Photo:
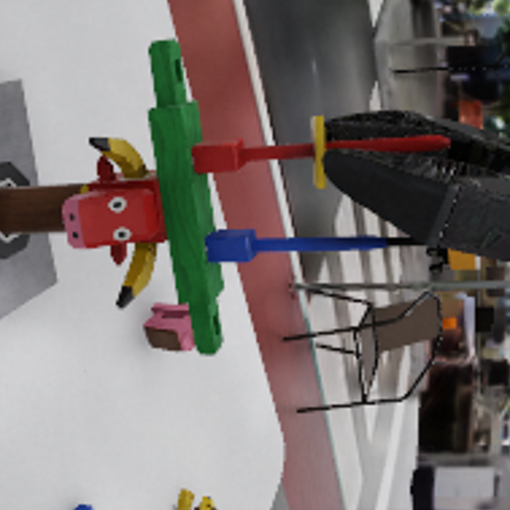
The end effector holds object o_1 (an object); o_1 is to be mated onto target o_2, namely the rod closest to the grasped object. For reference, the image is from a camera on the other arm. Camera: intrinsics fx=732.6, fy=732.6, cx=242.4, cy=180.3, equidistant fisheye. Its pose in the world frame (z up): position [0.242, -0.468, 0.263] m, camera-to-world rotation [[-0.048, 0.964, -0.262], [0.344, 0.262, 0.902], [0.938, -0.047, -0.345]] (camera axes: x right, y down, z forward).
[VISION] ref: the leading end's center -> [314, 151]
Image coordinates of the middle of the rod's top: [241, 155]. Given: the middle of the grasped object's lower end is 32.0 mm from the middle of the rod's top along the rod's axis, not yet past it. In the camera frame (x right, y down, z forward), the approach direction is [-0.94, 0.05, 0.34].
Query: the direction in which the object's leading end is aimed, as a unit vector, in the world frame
[0.06, -0.30, -0.95]

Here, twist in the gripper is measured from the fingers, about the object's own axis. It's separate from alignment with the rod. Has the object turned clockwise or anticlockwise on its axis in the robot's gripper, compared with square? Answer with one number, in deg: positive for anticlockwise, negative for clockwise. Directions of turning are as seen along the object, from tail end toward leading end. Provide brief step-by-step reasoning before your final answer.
Across its leading end, its midline runs from [313, 116] to [315, 186]
Square in the fingers, that would run from [313, 118] to [314, 183]
So it's rolled about 19° clockwise
Final answer: -19

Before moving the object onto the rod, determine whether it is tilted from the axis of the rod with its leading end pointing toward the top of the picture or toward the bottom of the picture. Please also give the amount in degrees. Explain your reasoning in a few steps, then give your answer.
Leading end at [314, 151]
10 mm back along its center line: [338, 150]
If it were straight, that would be at [338, 150]
The difference has a component of 0.8 px toward the bottom of the picture
At about 2.5 px/mm, that's 0.8 / 2.5 = 0.3 mm
Its tail end leans asin(0.3 / 10) = 2° that way, so its leading end points toward the top of the picture
Final answer: up, 2°

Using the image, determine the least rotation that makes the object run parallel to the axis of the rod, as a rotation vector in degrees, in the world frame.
[17, 4, 0]

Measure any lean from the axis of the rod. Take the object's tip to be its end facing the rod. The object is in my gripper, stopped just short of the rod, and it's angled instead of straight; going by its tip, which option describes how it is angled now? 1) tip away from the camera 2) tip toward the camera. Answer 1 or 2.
2
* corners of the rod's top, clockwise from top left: [234, 144], [243, 137], [247, 165], [238, 172]
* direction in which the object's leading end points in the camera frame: [-1.00, 0.03, 0.04]
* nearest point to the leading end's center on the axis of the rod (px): [315, 150]
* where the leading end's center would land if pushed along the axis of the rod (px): [239, 156]
